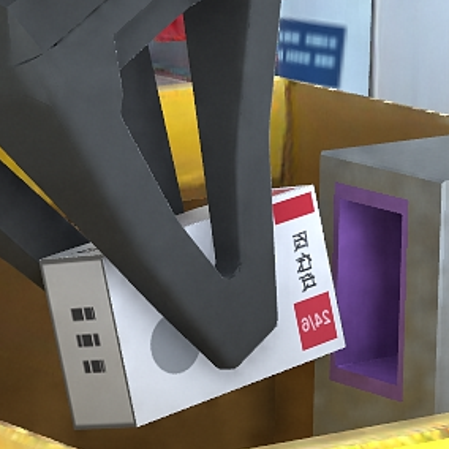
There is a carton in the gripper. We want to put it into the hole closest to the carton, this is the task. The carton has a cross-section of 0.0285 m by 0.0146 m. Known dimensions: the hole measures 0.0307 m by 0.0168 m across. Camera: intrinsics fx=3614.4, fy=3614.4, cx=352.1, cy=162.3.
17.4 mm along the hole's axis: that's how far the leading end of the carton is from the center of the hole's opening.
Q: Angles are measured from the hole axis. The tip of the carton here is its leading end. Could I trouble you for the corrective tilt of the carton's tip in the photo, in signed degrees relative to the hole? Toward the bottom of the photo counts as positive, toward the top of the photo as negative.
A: +7.4°
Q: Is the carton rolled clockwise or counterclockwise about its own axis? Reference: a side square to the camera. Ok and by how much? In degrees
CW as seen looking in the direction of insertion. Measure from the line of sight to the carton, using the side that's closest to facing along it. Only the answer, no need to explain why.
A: Clockwise, 11.0°
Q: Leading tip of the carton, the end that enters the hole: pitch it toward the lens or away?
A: Toward the lens
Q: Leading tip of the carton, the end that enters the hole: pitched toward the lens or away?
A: Away
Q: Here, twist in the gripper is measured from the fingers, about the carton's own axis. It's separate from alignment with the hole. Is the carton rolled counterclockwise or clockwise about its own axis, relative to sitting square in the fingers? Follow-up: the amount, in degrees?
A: Counterclockwise, 1.4°
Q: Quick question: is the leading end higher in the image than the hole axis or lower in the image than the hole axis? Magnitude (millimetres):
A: Higher, 6 mm
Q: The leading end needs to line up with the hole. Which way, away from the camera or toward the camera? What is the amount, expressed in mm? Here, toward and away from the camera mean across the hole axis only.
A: Away, 4 mm
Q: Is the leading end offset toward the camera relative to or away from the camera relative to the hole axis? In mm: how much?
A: Toward, 4 mm
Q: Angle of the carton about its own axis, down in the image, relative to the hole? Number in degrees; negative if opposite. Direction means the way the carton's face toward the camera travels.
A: -12.1
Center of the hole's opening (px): (368, 291)
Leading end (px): (302, 267)
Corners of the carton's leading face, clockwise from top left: (254, 189), (317, 183), (349, 345), (286, 349)
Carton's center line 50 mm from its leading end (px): (103, 337)
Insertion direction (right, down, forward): [0.76, -0.10, 0.64]
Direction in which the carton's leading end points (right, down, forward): [0.63, -0.21, 0.75]
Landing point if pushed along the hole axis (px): (378, 255)
